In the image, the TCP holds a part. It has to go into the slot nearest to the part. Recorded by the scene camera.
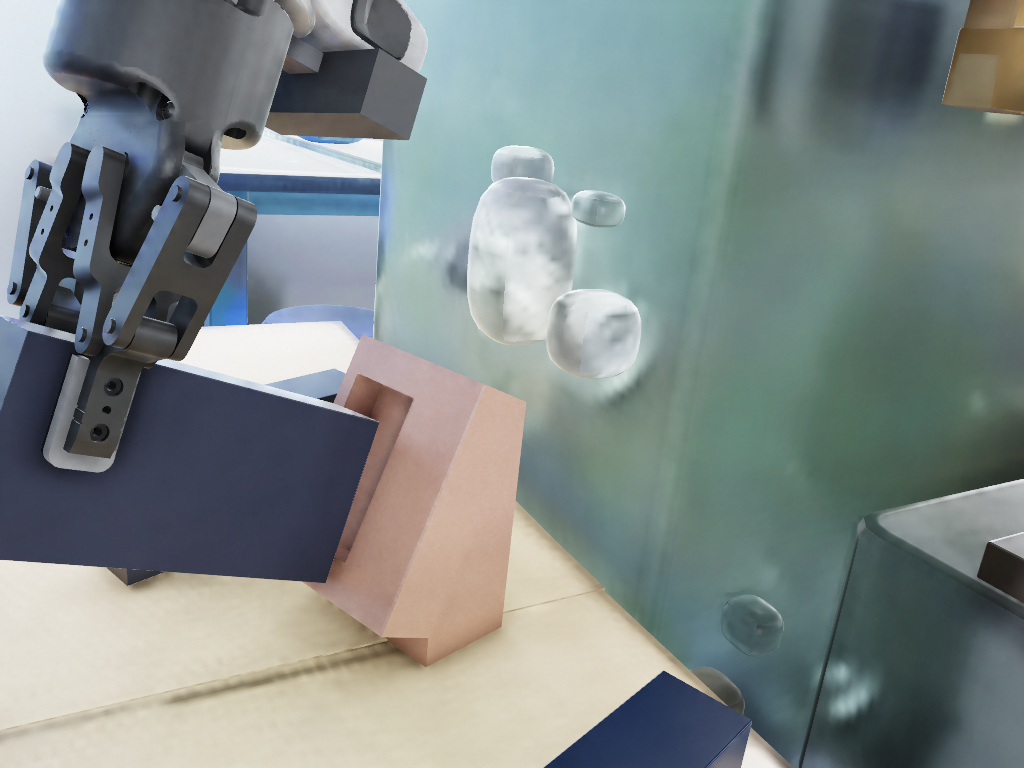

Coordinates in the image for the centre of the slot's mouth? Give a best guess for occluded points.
(351, 465)
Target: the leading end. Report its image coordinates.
(330, 491)
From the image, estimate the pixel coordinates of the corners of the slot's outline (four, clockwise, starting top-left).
(357, 373), (414, 398), (345, 563), (292, 529)
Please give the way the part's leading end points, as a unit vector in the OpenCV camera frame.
[0.62, 0.22, 0.75]
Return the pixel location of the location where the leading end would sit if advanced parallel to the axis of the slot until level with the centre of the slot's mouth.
(343, 493)
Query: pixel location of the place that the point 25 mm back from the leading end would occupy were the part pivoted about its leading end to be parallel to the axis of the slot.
(291, 483)
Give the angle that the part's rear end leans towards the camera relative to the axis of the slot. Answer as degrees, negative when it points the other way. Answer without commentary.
-6
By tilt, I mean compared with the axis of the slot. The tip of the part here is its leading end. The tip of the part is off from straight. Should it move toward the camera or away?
away
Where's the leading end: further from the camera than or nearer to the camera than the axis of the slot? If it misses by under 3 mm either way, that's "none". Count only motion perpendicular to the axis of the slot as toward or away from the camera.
none
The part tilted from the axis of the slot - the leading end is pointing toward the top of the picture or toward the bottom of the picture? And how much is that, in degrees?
2 degrees up
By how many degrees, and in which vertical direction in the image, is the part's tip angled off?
2° up
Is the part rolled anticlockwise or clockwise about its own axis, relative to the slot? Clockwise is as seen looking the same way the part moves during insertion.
Anticlockwise
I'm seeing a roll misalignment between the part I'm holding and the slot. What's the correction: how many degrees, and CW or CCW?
3° CW
